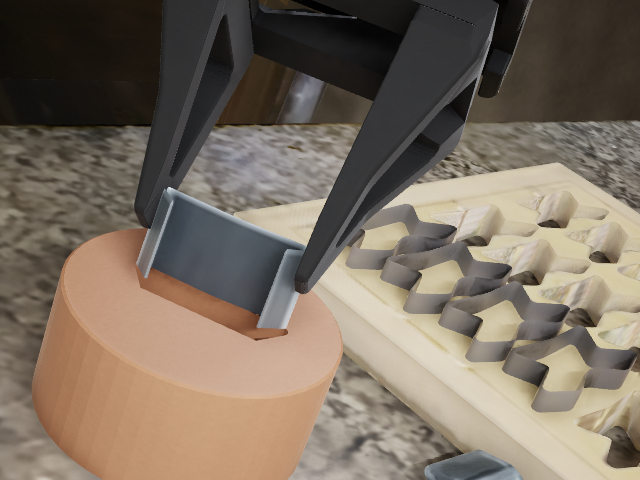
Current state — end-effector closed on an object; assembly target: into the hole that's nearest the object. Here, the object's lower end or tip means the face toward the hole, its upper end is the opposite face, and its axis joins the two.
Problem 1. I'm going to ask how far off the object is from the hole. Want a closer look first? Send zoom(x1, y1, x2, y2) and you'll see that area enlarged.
zoom(50, 100, 360, 410)
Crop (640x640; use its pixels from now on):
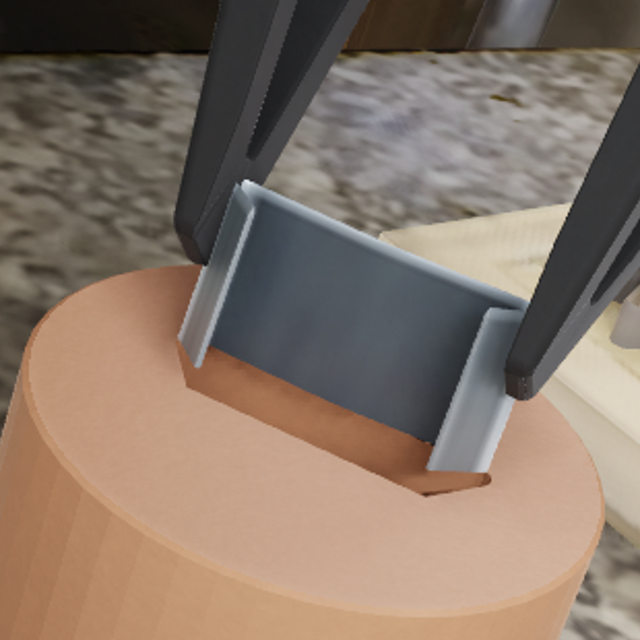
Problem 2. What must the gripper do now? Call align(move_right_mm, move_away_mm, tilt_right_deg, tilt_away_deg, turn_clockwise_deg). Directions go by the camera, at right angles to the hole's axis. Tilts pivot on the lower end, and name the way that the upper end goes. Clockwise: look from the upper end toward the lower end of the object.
align(0.4, 1.7, -2, -12, 0)
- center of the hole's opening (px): (322, 422)
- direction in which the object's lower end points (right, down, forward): [-0.35, 0.90, 0.25]
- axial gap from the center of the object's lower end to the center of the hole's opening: 0.31 cm
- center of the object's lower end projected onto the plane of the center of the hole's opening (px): (317, 427)
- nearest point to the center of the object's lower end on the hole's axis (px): (328, 403)
